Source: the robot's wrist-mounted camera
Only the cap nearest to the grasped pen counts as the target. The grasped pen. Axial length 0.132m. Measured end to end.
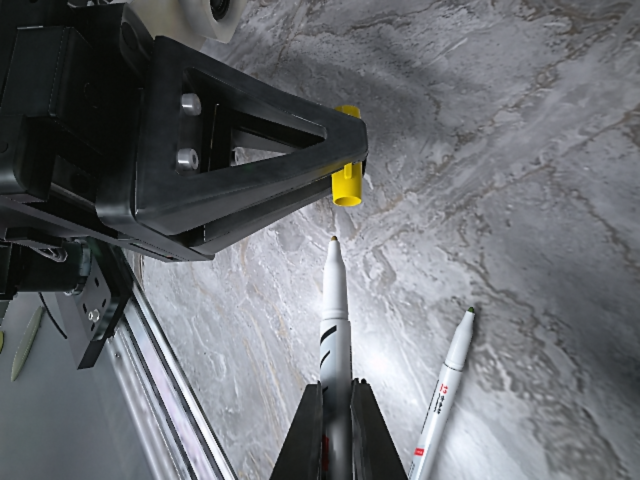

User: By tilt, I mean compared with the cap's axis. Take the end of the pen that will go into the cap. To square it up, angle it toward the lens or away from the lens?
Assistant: Toward the lens
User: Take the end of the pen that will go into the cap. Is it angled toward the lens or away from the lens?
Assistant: Away from the lens
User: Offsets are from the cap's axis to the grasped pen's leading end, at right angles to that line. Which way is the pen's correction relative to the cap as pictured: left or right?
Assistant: Right
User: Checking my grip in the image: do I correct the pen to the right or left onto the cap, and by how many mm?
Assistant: Right, 5.2 mm
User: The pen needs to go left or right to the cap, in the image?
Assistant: Right
